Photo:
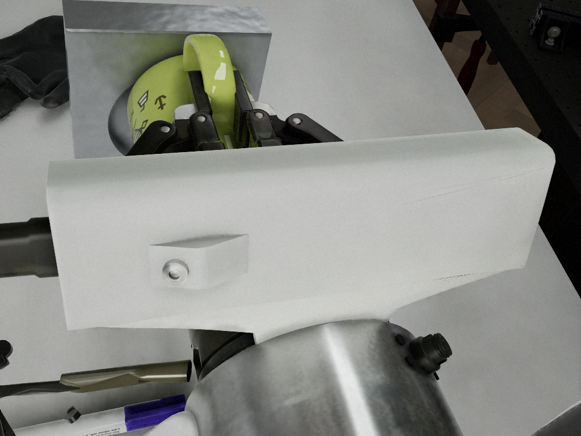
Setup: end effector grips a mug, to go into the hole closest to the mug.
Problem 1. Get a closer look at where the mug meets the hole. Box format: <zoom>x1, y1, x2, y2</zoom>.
<zoom>20, 0, 340, 320</zoom>
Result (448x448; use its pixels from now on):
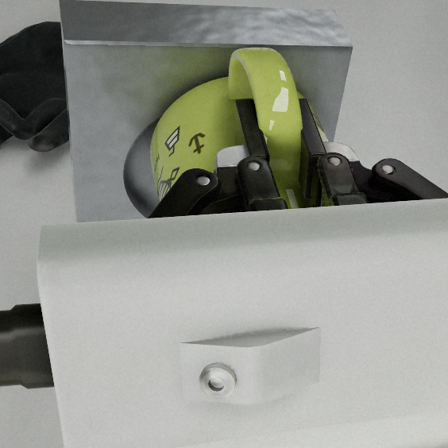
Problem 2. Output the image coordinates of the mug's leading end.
(238, 148)
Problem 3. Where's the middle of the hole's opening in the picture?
(211, 172)
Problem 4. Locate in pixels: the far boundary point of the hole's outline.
(229, 230)
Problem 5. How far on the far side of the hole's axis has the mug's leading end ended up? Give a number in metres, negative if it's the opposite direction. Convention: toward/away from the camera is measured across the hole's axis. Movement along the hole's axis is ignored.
-0.013
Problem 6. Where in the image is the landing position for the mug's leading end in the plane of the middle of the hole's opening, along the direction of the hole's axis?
(237, 145)
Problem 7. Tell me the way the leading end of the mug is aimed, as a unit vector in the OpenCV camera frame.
[-0.29, -0.74, 0.61]
